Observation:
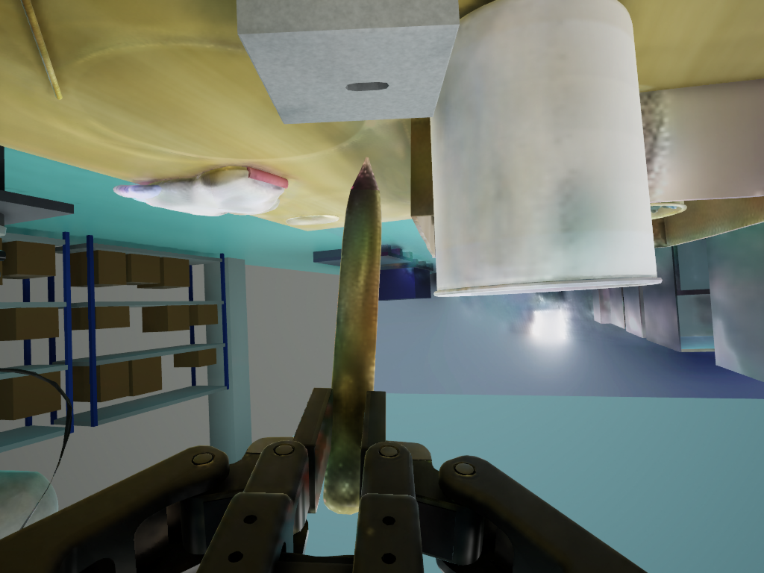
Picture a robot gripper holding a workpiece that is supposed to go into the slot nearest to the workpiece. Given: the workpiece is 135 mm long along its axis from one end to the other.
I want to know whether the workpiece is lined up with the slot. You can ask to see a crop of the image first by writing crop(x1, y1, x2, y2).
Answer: crop(250, 30, 540, 320)
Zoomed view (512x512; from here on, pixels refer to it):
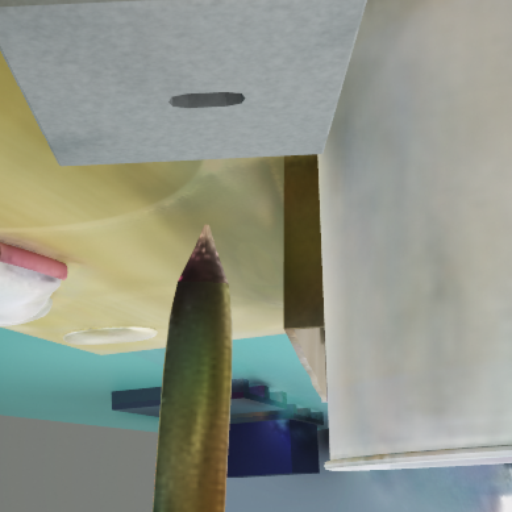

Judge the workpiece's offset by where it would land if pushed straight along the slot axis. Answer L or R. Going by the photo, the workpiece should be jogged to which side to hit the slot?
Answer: R

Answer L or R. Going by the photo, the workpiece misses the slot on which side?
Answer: L

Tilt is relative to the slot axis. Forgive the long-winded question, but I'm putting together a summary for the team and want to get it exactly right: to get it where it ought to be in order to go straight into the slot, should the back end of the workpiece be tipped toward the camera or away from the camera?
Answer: Away

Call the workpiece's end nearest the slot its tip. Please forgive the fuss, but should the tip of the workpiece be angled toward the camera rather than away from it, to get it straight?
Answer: Yes

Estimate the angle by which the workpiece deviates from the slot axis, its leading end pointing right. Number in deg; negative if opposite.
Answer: +6

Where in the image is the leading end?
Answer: (206,224)

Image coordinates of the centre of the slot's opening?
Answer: (206,100)

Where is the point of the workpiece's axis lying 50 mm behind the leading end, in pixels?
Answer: (192,429)

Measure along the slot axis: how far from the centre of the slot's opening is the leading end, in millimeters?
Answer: 29.7 mm

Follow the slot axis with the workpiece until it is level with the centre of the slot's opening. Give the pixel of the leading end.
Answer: (200,100)
